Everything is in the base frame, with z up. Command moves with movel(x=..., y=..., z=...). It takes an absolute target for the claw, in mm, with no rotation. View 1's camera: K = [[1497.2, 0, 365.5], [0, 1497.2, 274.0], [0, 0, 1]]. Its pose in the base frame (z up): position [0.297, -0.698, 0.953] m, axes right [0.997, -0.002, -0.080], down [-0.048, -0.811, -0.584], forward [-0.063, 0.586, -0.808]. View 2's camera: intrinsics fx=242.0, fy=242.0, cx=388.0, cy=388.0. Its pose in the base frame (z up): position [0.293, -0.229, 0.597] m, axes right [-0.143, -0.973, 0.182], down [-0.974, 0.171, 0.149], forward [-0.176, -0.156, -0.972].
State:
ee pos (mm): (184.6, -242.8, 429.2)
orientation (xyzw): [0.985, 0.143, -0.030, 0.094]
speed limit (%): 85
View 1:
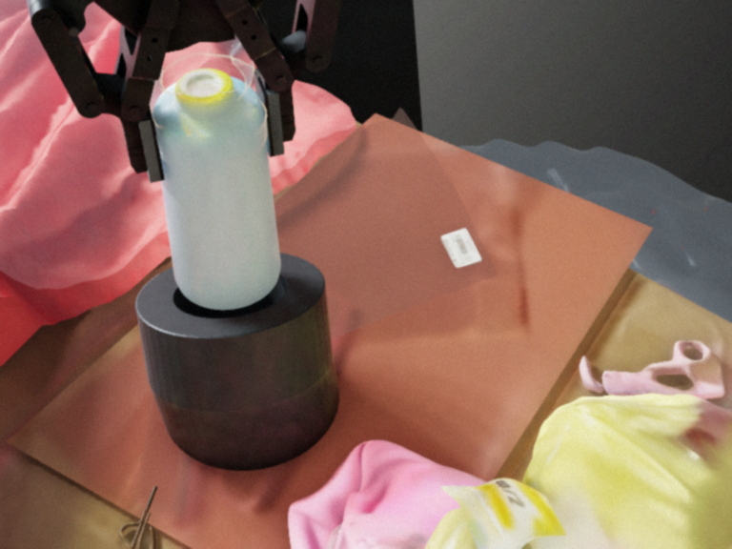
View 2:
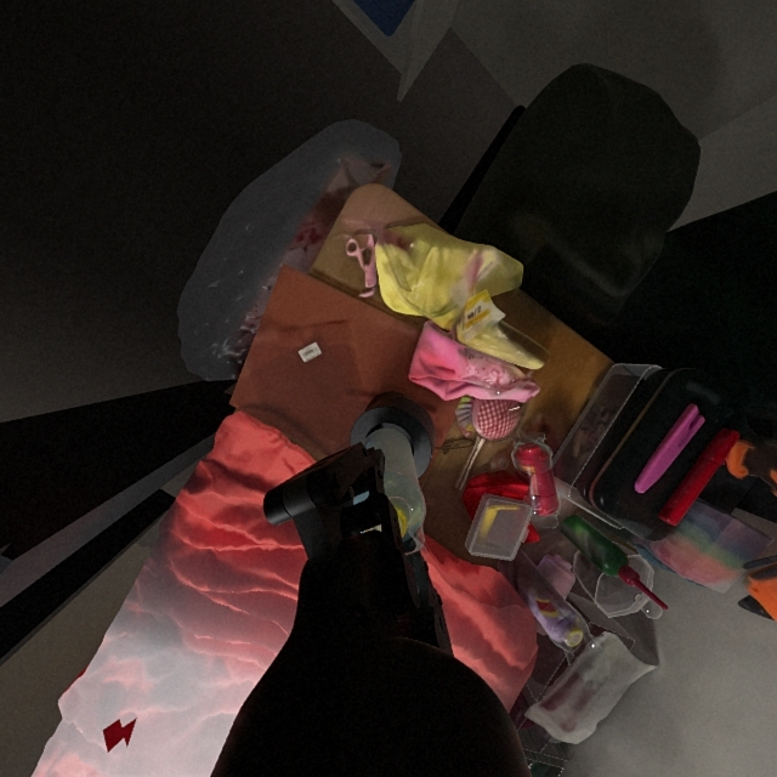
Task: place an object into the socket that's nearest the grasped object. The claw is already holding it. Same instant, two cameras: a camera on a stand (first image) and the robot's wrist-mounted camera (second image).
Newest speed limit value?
85%
